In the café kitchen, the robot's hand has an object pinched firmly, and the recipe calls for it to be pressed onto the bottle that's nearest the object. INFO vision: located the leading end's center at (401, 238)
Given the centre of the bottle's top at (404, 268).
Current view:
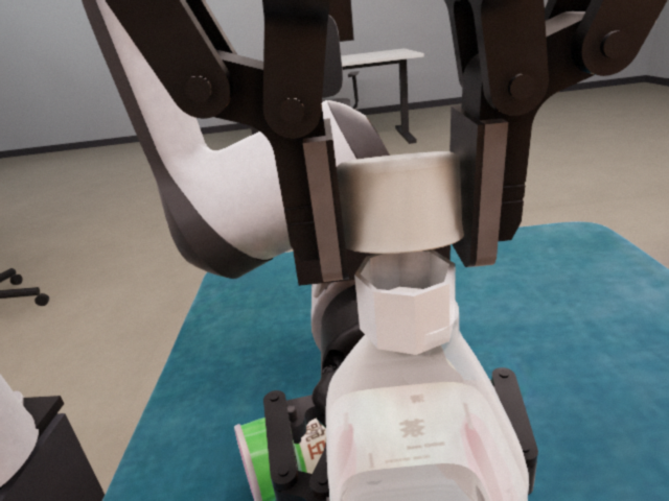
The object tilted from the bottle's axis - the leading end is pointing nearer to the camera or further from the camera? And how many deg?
13° nearer
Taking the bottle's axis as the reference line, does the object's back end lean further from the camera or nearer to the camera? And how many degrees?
13° further
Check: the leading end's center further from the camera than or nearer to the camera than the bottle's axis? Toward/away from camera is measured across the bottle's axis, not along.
further
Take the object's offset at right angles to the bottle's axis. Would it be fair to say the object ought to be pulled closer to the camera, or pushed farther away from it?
pulled
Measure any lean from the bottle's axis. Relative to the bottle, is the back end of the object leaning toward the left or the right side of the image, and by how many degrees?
Toward the left side, 2 degrees
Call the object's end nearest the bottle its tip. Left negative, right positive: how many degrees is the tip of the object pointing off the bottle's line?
2°
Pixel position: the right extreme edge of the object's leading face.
(463, 234)
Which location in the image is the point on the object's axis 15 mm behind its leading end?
(397, 182)
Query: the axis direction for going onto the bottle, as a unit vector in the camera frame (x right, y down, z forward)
[0.10, 0.89, 0.45]
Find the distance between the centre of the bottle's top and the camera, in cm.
12.4 cm
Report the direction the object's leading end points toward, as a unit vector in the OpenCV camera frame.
[0.10, 0.97, 0.23]
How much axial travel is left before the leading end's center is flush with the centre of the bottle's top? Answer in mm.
6.5 mm
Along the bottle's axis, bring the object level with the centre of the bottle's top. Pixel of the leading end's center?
(402, 260)
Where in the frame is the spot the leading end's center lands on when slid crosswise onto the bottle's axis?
(403, 246)
